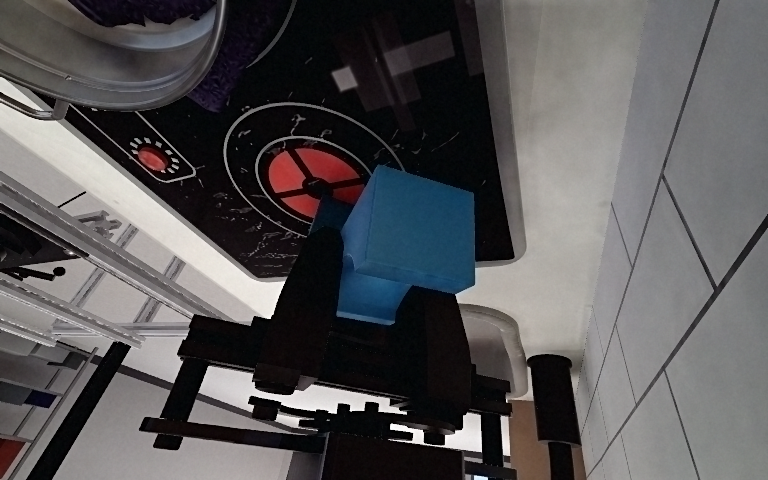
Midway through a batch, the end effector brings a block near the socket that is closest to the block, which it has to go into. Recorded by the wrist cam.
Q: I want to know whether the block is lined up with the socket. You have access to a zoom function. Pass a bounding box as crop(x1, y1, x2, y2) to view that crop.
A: crop(210, 120, 470, 380)
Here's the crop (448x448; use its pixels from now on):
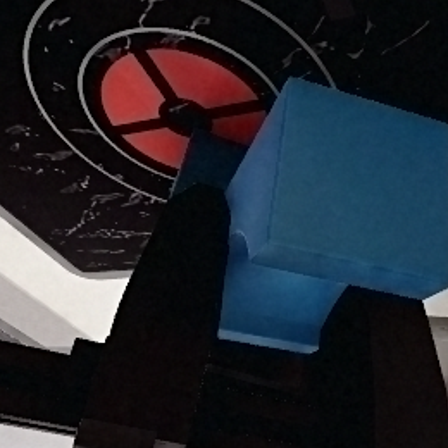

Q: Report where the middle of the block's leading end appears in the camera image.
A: (258,286)

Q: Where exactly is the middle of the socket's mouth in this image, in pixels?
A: (244,304)

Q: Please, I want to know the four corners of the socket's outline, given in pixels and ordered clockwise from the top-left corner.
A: (192,227), (316,266), (300,387), (157,350)

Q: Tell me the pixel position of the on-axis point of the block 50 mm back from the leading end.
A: (340,207)

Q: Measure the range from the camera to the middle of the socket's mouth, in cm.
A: 14.7 cm

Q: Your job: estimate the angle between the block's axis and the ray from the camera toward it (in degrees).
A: 22 degrees

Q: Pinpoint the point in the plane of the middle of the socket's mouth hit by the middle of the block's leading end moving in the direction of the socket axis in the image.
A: (249,298)

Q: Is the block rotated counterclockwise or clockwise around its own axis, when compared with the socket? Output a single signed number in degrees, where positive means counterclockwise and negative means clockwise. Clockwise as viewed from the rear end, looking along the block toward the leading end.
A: 5

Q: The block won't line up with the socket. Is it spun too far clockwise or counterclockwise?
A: It's spun 5° too far counterclockwise.

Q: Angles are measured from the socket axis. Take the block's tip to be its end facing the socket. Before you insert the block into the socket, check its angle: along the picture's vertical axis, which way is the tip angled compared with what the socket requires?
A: Up

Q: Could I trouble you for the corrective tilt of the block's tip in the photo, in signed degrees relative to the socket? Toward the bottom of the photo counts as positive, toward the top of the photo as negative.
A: +9°

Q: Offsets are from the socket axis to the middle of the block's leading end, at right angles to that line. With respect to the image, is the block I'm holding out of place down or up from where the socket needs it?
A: up

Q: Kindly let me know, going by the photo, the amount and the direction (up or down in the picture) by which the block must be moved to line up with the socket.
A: Down, 2 mm

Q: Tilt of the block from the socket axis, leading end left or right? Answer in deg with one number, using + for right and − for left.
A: 1

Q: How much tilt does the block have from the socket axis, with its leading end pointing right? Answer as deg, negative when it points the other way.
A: 1

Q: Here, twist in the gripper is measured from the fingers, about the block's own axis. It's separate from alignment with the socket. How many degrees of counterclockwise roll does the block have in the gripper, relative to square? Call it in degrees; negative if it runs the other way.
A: 3

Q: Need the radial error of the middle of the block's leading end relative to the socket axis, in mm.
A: 2 mm
